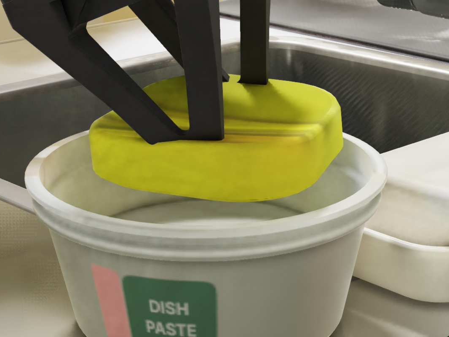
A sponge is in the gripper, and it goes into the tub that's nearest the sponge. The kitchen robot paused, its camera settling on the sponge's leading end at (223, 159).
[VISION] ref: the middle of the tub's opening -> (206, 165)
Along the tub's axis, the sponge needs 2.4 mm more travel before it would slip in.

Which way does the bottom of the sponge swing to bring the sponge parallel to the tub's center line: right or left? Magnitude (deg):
1° left
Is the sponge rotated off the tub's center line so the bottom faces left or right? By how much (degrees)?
1° right
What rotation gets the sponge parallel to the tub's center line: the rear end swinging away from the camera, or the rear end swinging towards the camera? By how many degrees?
1° away
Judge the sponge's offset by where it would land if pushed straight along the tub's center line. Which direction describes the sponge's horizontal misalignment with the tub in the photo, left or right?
Right
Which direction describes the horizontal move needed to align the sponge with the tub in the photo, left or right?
Left
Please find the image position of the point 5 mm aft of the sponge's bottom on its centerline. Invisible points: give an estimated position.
(222, 146)
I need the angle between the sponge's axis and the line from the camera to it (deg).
71
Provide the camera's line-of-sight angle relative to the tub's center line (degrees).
72
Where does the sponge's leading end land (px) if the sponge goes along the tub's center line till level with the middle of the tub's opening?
(223, 166)
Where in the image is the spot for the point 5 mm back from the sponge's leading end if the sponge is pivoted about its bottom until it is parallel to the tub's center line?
(223, 146)
